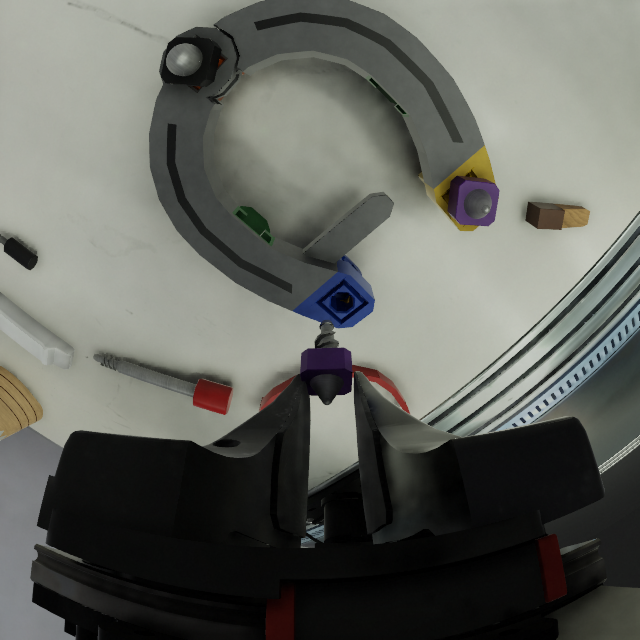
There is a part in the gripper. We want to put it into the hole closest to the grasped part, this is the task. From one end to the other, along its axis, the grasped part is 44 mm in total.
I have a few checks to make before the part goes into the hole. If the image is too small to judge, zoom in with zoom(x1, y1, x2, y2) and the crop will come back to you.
zoom(280, 280, 390, 390)
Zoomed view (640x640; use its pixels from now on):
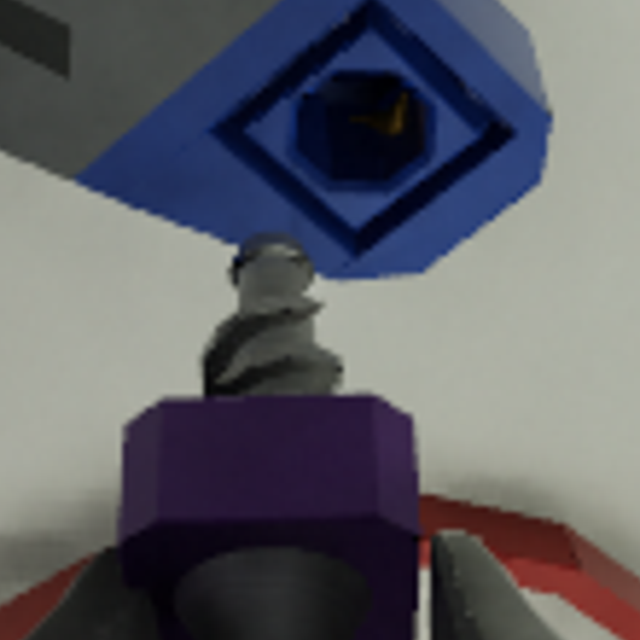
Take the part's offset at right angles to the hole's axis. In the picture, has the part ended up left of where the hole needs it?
Yes
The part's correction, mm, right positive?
8.5 mm
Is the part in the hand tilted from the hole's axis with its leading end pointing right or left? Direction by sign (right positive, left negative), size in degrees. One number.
1
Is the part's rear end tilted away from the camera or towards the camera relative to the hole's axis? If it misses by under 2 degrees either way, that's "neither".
Away
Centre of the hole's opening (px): [362, 132]
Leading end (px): [271, 249]
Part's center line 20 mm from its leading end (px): [272, 443]
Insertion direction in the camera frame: [0.01, -0.57, 0.82]
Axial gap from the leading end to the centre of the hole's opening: 18.2 mm
